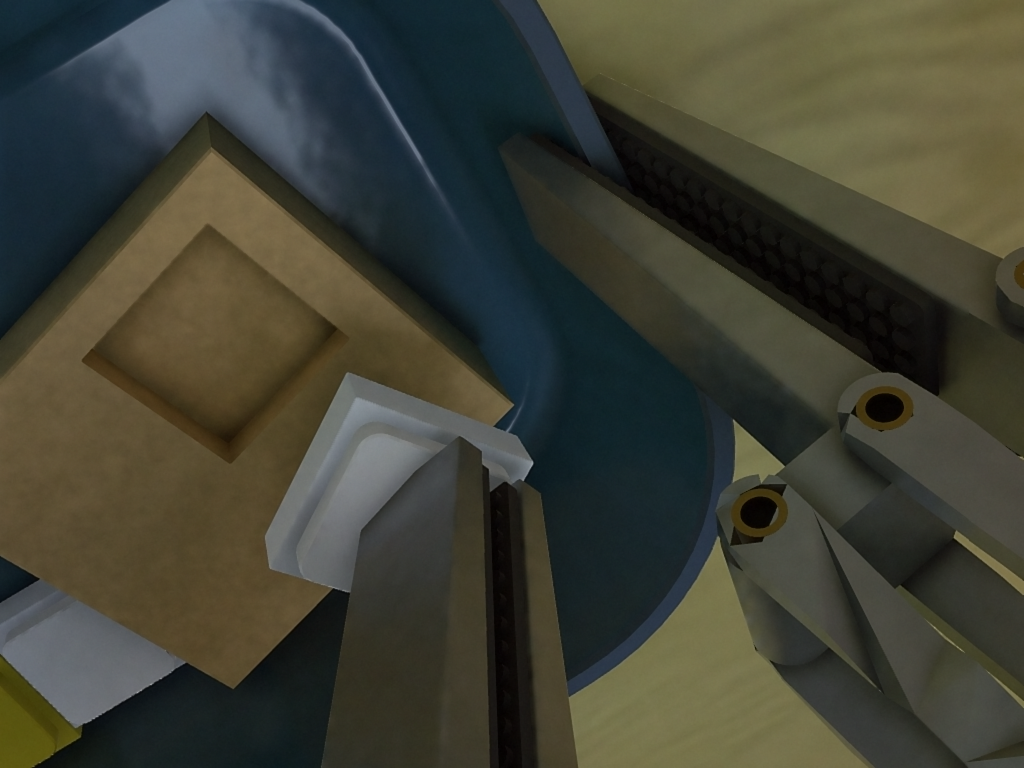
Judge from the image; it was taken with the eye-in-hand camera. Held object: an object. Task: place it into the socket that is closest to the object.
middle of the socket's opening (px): (219,349)
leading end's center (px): (392,485)
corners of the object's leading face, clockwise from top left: (346,370), (518,435), (433,588), (263,536)
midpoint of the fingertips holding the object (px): (451,516)
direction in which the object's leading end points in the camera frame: [-0.27, -0.40, 0.87]

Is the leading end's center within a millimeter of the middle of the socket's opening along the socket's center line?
no
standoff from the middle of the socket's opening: 32.4 mm
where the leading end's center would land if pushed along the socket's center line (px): (363,401)
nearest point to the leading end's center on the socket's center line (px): (227,431)

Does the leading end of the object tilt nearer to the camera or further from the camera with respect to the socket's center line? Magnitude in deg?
further, 0.4 degrees

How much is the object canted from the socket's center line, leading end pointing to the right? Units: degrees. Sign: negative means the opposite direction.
-0.4

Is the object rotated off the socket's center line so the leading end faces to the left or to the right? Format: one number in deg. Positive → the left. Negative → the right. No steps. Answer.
0.4

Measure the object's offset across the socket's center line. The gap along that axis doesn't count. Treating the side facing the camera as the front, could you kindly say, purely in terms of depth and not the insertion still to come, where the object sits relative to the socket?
Behind it

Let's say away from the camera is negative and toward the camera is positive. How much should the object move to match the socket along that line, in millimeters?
+16.4 mm

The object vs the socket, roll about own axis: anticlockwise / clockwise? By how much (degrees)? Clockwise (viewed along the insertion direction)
anticlockwise, 17.4 degrees

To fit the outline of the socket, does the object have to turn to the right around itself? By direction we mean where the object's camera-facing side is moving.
yes

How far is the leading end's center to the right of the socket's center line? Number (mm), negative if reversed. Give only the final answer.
23.0

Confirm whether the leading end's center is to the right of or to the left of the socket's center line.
right
